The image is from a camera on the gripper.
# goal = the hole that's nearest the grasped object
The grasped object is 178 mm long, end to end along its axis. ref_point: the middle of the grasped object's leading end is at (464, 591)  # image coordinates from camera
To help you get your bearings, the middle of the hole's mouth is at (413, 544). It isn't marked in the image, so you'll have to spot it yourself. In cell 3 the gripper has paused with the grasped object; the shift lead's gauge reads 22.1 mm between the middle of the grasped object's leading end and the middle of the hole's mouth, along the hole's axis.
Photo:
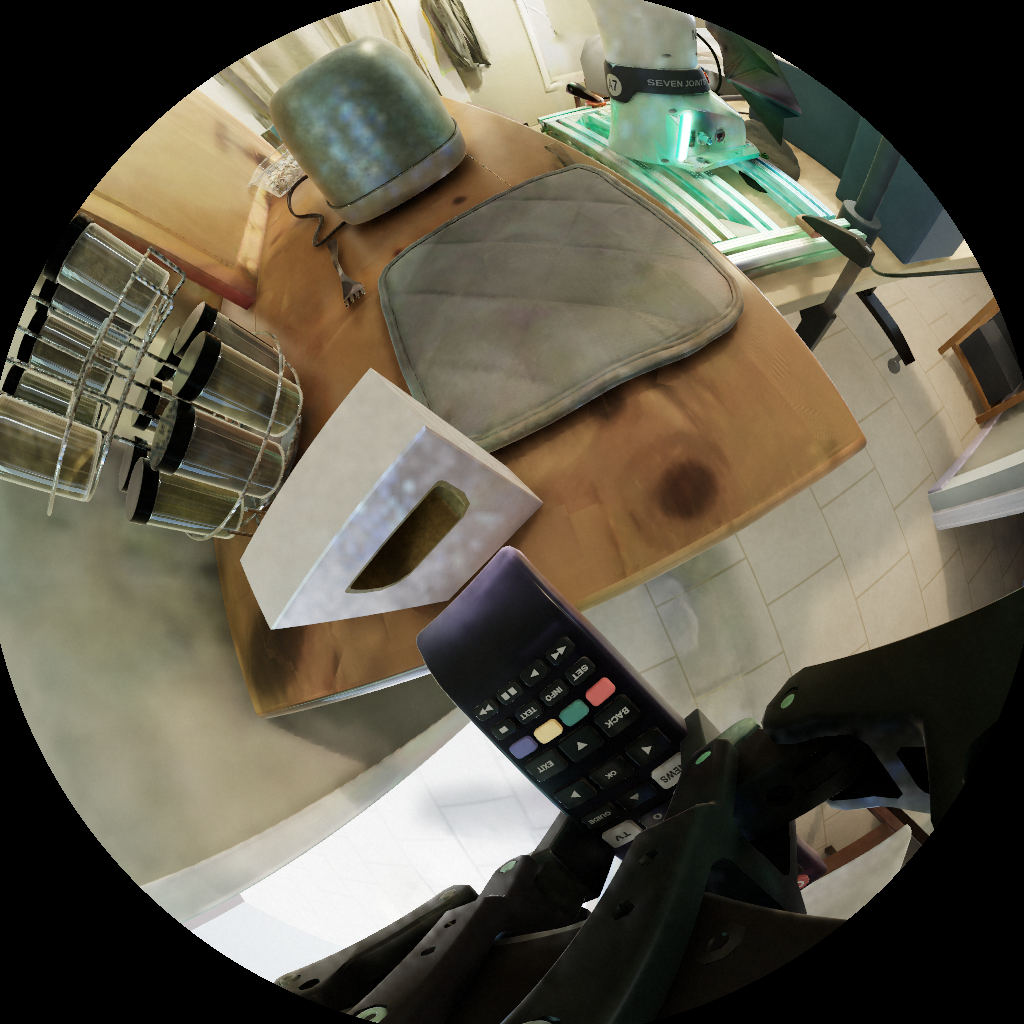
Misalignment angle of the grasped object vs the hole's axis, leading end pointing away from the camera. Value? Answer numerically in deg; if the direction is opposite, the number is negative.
-0.5
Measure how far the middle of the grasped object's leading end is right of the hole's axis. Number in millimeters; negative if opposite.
3
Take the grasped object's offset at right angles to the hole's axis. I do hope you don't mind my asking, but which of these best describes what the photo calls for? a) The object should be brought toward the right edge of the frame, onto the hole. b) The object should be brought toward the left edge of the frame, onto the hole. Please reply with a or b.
b
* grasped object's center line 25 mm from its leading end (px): (518, 652)
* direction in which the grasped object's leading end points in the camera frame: [-0.66, -0.69, 0.30]
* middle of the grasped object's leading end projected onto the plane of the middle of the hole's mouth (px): (422, 539)
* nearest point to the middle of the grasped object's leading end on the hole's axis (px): (455, 596)
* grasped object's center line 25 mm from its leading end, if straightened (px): (518, 652)
